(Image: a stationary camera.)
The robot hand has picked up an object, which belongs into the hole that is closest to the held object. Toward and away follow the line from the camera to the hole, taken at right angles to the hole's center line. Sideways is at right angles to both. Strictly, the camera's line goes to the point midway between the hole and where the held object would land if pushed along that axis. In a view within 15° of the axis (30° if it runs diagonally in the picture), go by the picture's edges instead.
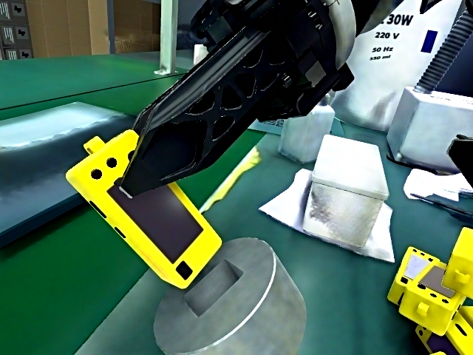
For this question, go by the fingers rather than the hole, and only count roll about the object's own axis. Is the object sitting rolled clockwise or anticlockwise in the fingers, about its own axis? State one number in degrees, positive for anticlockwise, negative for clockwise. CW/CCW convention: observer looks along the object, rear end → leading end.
14
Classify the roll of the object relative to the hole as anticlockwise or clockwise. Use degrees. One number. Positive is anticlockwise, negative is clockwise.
12
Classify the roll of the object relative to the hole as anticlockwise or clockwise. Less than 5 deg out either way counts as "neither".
Anticlockwise
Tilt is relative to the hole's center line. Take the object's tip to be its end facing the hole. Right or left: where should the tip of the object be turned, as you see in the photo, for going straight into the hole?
left
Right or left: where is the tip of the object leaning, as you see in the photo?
right
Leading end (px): [194, 262]
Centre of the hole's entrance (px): [212, 285]
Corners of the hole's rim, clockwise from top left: [181, 297], [224, 258], [245, 273], [197, 319]
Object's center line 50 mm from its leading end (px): [116, 173]
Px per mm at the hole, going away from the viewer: 1.2
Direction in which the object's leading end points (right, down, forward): [0.54, 0.77, 0.34]
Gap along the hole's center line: 14.8 mm
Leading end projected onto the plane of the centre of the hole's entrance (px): [212, 286]
